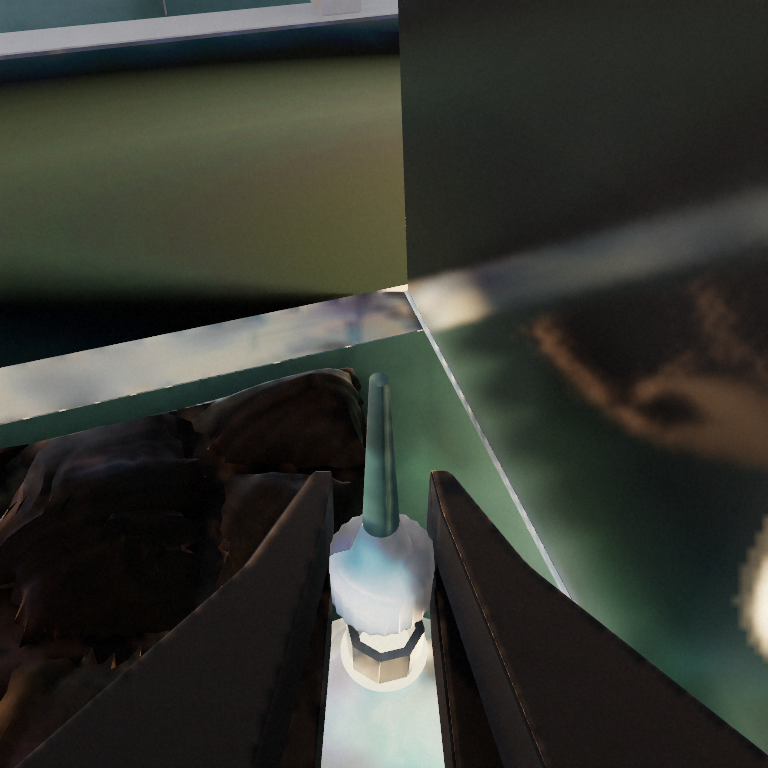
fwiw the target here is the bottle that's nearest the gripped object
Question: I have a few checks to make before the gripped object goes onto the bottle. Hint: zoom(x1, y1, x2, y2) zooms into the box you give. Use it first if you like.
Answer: zoom(210, 398, 580, 768)
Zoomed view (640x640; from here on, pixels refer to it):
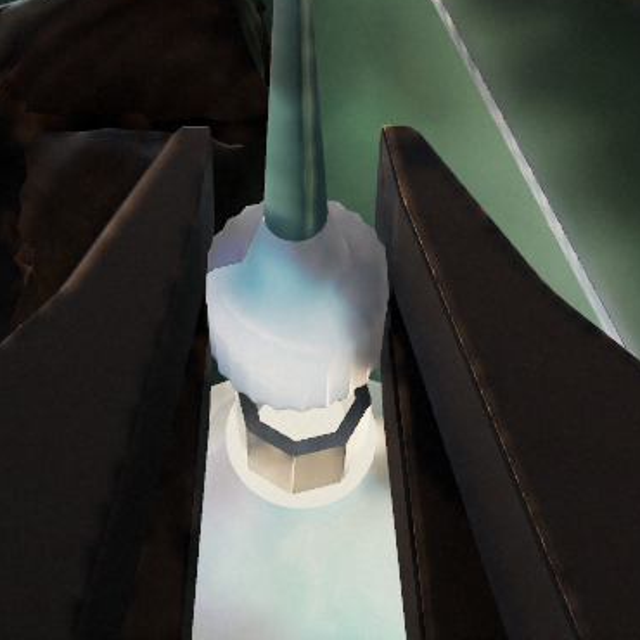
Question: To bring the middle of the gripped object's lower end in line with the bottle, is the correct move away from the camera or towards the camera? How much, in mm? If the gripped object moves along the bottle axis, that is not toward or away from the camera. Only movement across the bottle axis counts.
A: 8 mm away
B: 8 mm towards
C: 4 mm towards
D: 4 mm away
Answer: C
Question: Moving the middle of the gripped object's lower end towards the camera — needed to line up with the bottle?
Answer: yes
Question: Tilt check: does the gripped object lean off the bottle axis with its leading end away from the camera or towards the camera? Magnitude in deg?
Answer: 1° away
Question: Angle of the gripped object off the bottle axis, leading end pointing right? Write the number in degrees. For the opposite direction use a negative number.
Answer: 1
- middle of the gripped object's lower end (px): (297, 328)
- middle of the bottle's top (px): (303, 390)
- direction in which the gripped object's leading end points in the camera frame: [0.01, 0.69, 0.72]
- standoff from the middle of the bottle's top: 4 mm
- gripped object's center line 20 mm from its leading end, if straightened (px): (301, 197)
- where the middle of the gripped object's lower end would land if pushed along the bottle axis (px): (296, 351)
